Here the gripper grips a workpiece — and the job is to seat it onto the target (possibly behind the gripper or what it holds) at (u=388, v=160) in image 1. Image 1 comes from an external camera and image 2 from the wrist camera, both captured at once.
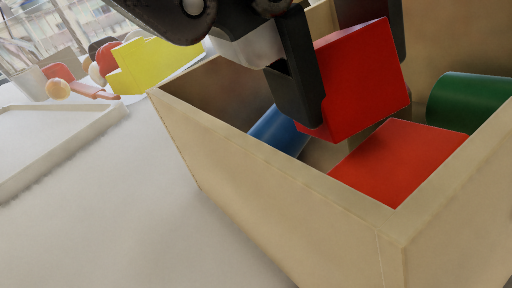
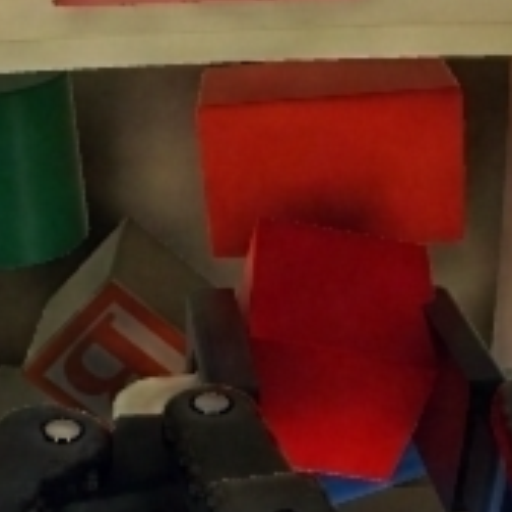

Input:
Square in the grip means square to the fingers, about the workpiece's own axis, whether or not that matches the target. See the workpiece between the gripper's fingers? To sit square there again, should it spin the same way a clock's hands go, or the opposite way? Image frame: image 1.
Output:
It should spin the opposite way to a clock's hands, by 6°.

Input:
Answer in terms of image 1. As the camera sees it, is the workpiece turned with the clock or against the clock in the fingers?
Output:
with

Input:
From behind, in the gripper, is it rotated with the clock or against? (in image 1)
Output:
with

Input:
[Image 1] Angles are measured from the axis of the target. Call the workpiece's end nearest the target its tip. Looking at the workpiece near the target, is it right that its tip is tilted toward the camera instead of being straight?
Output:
Yes

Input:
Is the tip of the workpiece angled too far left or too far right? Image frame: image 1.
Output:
Too far right

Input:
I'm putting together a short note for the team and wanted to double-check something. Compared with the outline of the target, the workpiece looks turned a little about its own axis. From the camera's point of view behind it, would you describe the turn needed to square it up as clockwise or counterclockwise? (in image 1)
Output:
Counterclockwise

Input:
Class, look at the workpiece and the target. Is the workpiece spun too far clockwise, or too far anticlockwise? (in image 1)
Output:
clockwise

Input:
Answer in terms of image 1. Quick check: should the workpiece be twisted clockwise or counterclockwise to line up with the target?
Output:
counterclockwise

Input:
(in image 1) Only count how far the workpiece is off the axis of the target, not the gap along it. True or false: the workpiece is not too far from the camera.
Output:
False

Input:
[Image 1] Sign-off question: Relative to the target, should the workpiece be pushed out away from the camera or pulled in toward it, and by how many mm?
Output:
In toward the camera, 13.2 mm

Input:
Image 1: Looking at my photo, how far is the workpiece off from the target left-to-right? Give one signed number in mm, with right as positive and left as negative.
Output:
-11.0 mm

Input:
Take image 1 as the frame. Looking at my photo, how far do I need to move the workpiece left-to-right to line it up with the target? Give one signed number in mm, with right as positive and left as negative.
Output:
+11.0 mm

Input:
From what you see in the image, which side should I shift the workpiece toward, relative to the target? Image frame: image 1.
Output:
The right
